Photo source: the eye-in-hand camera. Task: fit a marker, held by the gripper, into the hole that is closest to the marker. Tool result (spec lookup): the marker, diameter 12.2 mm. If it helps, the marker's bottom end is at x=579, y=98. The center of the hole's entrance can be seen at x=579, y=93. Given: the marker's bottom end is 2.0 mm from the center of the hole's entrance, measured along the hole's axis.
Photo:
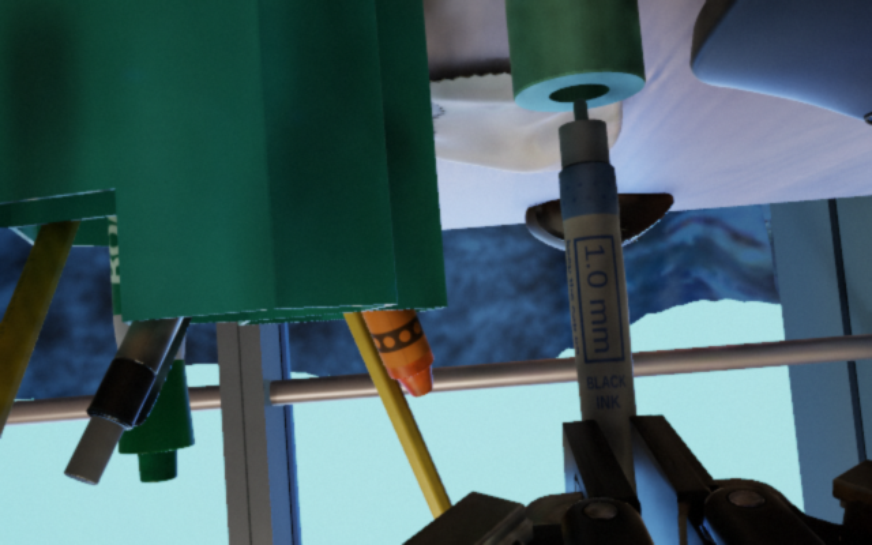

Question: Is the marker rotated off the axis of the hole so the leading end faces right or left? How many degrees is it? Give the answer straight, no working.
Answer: 0 deg
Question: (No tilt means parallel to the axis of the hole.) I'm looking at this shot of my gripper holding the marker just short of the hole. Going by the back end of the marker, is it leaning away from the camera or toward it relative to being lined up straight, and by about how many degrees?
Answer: Toward the camera, 4°
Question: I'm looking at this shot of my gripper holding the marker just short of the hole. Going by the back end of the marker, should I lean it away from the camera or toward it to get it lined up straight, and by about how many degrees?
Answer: Away from the camera, 4°
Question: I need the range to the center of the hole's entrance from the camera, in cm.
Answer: 18.7 cm
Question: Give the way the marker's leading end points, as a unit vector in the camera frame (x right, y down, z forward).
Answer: [-0.06, -0.99, 0.14]
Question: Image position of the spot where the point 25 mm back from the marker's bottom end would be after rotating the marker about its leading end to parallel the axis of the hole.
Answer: x=590, y=211
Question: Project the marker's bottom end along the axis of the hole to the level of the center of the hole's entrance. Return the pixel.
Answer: x=578, y=89
